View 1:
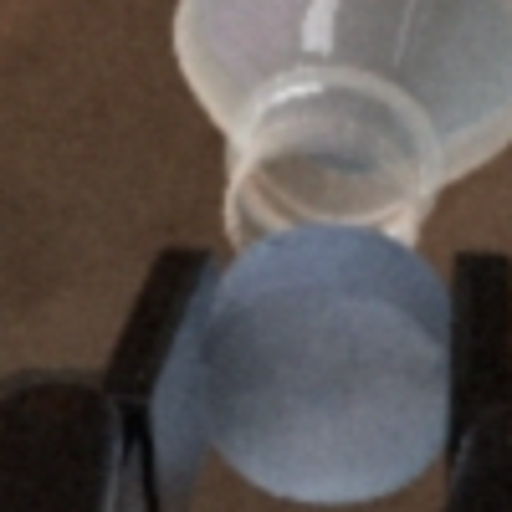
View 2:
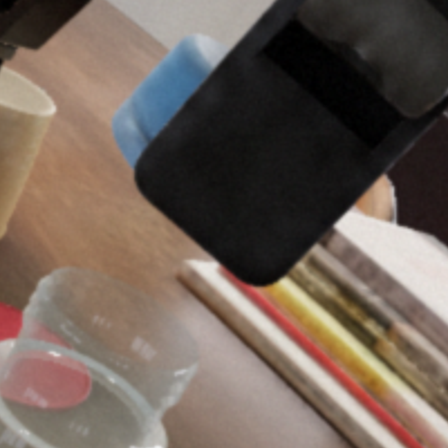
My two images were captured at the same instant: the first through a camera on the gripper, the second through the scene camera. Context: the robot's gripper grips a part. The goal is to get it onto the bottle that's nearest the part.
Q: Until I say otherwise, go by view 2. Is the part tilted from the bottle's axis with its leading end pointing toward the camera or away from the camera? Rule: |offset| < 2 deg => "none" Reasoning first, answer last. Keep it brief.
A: If it were straight, the part would be seen about 76° from end-on
It's seen about 73° from end-on
Its tail end leans 76 - 73 = 3° toward the camera, so its leading end points away from the camera
=> Away
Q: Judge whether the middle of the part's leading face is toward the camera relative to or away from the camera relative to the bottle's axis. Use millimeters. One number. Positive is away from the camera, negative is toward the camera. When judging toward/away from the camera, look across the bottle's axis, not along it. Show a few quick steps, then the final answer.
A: View 2: leading end at [199, 190], bottle at [122, 319]
View 1: leading end at [334, 335], bottle at [319, 226]
Let g be the gap along the axis, d the offset away from view 2's camera, and s the offset to the right in view 2
s ≈ 0.3 mm
In view 2 it looks 20.3 mm out along the axis: 0.92 g + 0.39 d = 20.3
In view 1 it looks 4.6 mm across the axis (right is positive): -0.97 d - 0.24 s = 4.6
Solving: g = 24.1 mm, d = -4.8 mm
=> -4.8
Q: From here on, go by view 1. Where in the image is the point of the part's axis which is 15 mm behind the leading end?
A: [324, 396]
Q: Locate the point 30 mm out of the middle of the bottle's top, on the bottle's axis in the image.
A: [289, 367]
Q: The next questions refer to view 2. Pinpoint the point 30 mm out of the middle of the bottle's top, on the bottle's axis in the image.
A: [223, 146]
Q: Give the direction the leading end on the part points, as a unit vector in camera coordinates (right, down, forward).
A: [-0.65, 0.62, 0.44]
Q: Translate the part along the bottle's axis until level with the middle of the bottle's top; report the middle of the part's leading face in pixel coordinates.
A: [117, 331]
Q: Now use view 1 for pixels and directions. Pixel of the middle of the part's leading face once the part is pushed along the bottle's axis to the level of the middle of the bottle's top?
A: [354, 225]
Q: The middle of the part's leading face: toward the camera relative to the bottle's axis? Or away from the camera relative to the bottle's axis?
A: Toward
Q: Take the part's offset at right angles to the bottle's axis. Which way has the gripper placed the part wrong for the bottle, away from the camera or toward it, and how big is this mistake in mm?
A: Toward the camera, 1.3 mm.
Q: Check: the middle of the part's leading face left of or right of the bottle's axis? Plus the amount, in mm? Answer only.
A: Right, 4.6 mm
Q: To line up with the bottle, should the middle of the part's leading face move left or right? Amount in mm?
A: Left, 4.6 mm
